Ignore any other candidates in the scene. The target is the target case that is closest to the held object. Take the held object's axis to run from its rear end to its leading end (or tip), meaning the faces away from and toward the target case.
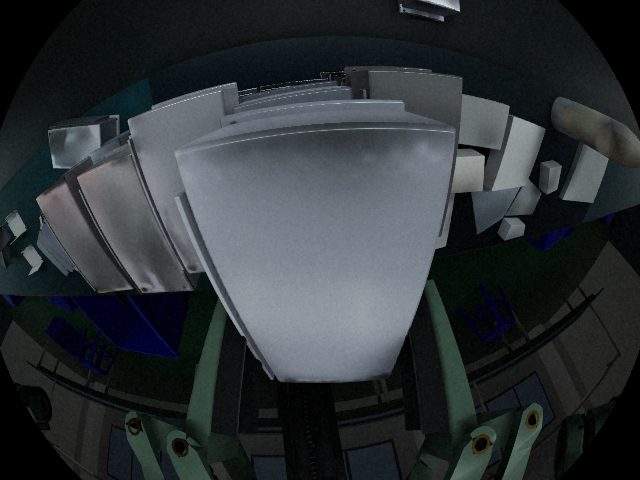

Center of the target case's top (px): x=305, y=199
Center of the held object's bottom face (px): x=323, y=258
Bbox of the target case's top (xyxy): [223, 86, 361, 276]
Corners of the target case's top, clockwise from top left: x=223, y=109, x=352, y=86, x=361, y=261, x=276, y=276
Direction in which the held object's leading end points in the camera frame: [0.02, -0.58, 0.81]
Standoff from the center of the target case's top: 36.4 mm
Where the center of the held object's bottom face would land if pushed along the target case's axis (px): x=314, y=209
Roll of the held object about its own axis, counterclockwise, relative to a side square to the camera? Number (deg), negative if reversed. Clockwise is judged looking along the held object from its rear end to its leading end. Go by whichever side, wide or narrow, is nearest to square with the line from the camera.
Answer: 4.4
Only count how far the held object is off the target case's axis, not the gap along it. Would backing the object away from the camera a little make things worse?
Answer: Yes
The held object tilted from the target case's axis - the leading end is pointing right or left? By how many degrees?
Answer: Right, 7.6 degrees
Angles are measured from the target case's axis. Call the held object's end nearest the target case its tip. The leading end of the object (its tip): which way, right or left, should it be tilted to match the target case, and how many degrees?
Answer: Left, 7.6°
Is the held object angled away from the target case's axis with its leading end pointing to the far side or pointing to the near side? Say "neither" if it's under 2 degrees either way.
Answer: Far side
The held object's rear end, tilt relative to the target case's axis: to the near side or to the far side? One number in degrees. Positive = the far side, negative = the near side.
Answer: -4.1
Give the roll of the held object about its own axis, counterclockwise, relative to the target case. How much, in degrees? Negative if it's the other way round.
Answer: -2.8
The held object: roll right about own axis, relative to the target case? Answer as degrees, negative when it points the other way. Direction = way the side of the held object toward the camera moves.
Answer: 2.8
